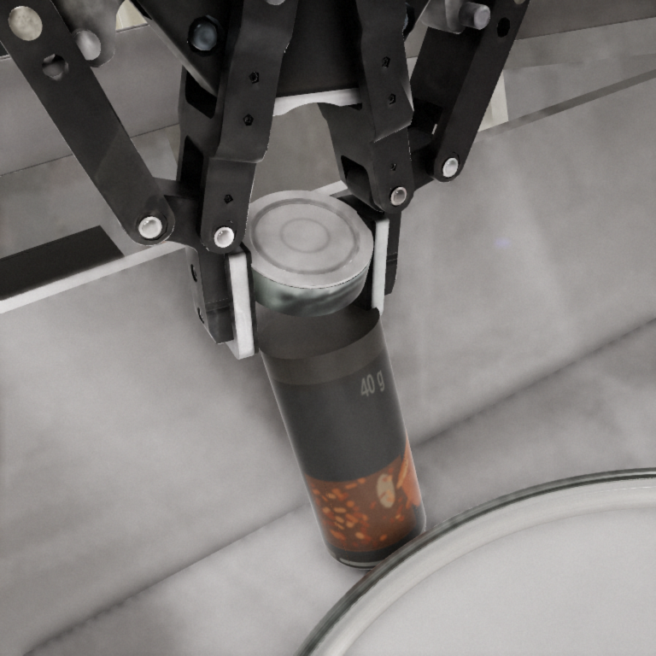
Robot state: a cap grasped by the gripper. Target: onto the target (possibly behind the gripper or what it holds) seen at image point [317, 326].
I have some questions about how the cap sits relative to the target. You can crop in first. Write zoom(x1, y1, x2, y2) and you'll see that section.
zoom(190, 160, 470, 440)
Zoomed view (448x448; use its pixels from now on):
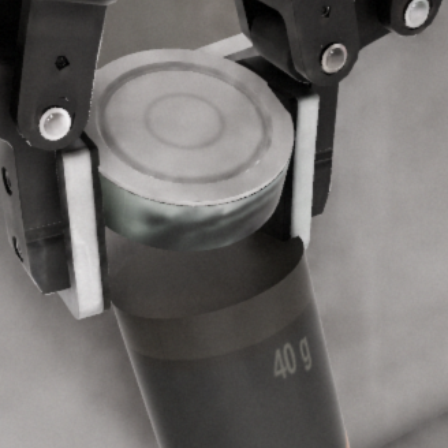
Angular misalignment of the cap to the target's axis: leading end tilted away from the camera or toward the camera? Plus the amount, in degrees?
29° away
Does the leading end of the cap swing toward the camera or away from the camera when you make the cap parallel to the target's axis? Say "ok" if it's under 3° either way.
toward
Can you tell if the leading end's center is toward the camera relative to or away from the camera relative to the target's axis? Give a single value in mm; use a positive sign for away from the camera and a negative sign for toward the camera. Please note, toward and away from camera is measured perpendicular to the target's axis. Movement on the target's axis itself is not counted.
0
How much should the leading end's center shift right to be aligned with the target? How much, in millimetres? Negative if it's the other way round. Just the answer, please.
0
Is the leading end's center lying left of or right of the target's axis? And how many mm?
0 mm
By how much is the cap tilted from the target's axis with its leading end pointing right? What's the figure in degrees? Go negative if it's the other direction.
-16
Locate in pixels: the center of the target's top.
(205, 266)
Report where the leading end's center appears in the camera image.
(178, 170)
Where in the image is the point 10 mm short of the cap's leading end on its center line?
(183, 131)
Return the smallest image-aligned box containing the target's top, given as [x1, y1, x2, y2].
[108, 221, 303, 317]
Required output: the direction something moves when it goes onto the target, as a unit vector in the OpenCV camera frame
[0.24, 0.88, 0.42]
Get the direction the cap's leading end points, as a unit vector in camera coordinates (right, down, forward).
[-0.13, 0.62, 0.77]
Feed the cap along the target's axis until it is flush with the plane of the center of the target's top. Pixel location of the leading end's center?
(205, 267)
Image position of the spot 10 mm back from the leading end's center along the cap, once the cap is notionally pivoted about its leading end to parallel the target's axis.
(164, 120)
